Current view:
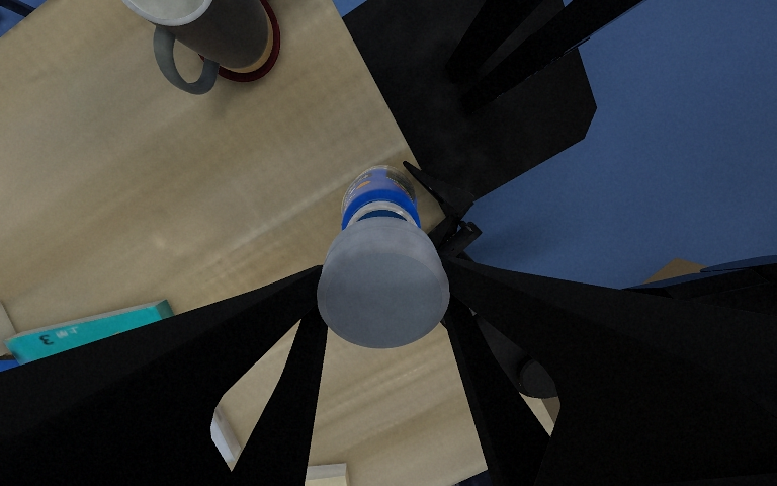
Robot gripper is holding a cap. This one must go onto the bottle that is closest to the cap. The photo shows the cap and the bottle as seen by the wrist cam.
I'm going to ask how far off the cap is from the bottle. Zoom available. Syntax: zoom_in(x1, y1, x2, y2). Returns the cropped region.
zoom_in(260, 150, 440, 330)
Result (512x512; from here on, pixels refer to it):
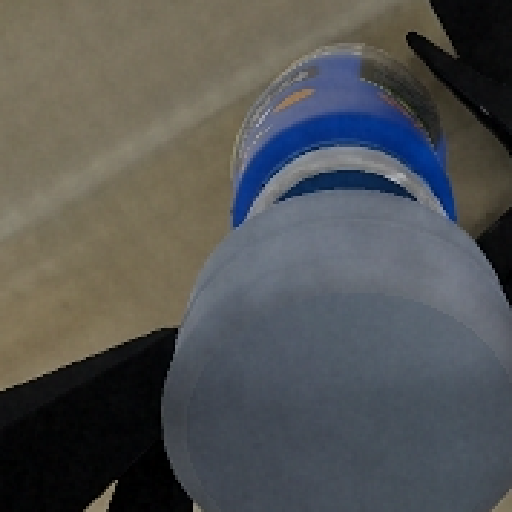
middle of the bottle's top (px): (347, 264)
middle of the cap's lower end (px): (347, 335)
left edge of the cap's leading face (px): (188, 346)
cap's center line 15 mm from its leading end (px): (351, 407)
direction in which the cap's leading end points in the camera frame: [-0.05, -0.45, 0.89]
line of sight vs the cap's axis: 32.3°
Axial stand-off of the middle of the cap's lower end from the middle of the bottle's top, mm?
Unclear when looking along the axis: roughly 22 to 35 mm. A look from the side would settle it.
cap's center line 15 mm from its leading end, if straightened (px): (350, 382)
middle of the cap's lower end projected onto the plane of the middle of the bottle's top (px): (344, 283)
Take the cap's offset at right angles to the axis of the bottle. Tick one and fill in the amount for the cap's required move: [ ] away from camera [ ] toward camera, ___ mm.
Toward camera, 3.2 mm
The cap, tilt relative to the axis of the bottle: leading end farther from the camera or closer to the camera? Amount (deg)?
12.1° closer
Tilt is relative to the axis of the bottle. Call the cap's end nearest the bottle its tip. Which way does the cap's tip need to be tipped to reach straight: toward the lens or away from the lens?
Away from the lens, by 12.1°.
